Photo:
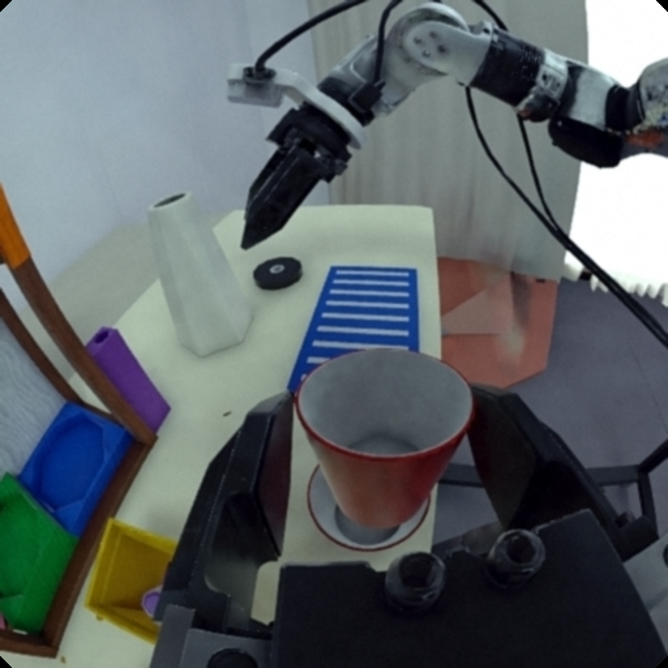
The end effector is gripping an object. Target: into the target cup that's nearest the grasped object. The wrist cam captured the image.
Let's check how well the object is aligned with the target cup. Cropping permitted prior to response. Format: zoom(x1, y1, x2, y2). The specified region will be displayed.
zoom(220, 310, 510, 600)
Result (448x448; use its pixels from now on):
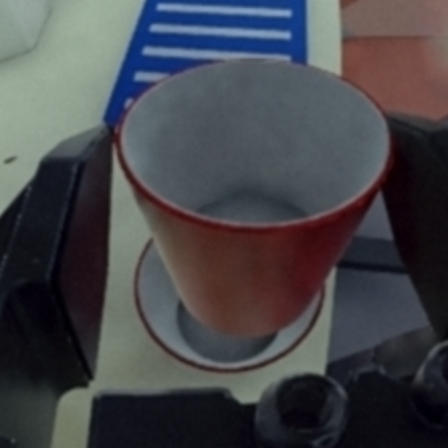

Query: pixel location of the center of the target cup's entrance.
(229, 280)

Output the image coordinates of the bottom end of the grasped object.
(247, 279)

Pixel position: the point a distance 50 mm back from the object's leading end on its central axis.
(256, 125)

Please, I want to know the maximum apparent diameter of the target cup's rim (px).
180 px

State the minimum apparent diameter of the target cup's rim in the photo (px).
162 px

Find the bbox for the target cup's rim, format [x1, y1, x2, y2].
[140, 203, 318, 366]

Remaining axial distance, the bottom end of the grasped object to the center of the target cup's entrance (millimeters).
11 mm

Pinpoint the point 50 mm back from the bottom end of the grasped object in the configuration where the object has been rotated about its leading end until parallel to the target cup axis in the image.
(255, 183)

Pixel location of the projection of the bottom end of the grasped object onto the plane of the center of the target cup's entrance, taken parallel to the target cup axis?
(246, 292)

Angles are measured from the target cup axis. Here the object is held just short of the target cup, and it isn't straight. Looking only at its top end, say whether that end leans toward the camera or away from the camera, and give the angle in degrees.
Away from the camera, 16°

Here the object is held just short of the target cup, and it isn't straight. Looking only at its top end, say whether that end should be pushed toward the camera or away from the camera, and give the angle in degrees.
Toward the camera, 16°

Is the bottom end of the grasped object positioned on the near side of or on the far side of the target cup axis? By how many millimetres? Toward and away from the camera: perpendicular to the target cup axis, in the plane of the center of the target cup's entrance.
near side, 4 mm

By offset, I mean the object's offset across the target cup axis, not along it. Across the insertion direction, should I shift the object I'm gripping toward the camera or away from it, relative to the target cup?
I should shift it away from the camera.

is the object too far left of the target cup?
no

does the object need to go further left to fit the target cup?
yes
